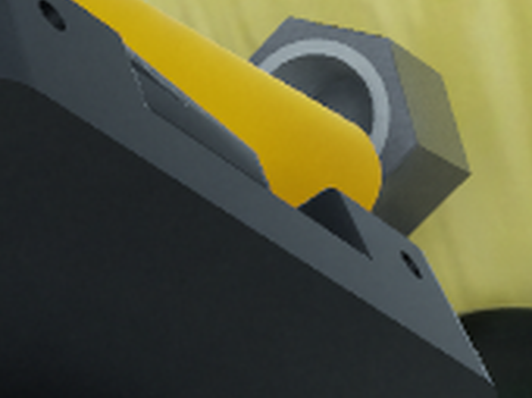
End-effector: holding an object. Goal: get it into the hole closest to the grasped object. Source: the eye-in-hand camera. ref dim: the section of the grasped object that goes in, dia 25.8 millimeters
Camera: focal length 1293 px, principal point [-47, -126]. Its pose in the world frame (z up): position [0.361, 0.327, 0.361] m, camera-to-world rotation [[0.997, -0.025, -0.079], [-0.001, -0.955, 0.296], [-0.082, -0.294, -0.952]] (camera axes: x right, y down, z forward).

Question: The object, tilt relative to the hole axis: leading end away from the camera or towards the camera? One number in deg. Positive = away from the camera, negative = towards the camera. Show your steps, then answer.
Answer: If it were straight, the object would be seen about 23° from end-on
It's seen about 30° from end-on
Its tail end leans 30 - 23 = 7° away from the camera, so its leading end points towards the camera
Final answer: -7

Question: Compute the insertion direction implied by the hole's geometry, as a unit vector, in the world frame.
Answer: [0.53, -0.11, -0.84]

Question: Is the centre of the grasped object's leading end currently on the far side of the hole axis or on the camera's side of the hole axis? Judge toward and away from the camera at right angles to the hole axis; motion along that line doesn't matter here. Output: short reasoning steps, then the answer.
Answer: Leading end at [330, 178], hole at [311, 115]
Gap along the axis ≈ 15.5 mm
Pushed straight in, it lands at [358, 190]
Its miss has a component of 73.1 px towards the camera
Scale that way ≈ 4.38 px/mm
Offset = 73.1 / 4.38 = 16.7 mm
Final answer: camera's side

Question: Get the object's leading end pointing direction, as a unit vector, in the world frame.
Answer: [0.61, -0.17, -0.77]
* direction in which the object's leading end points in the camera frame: [0.68, 0.37, 0.64]
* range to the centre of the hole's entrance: 30.9 cm
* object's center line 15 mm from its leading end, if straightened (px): [302, 165]
